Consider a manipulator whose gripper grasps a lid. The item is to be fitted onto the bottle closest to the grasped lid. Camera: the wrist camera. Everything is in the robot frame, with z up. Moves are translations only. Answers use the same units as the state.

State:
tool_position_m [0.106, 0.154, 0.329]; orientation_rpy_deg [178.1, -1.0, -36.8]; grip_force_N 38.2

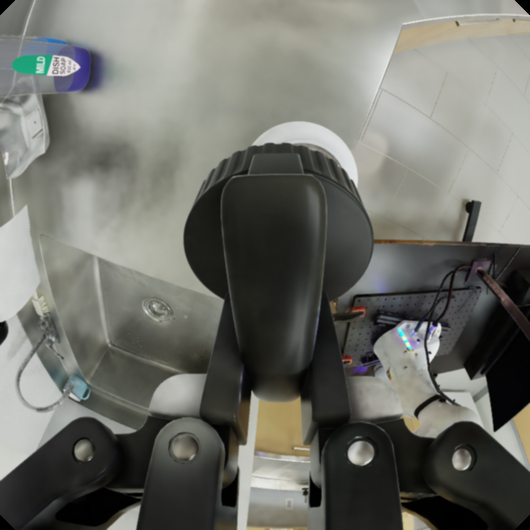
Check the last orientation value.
[178.1, -1.0, -36.8]

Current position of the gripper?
[0.106, 0.154, 0.329]

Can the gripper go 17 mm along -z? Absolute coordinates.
[0.106, 0.154, 0.312]
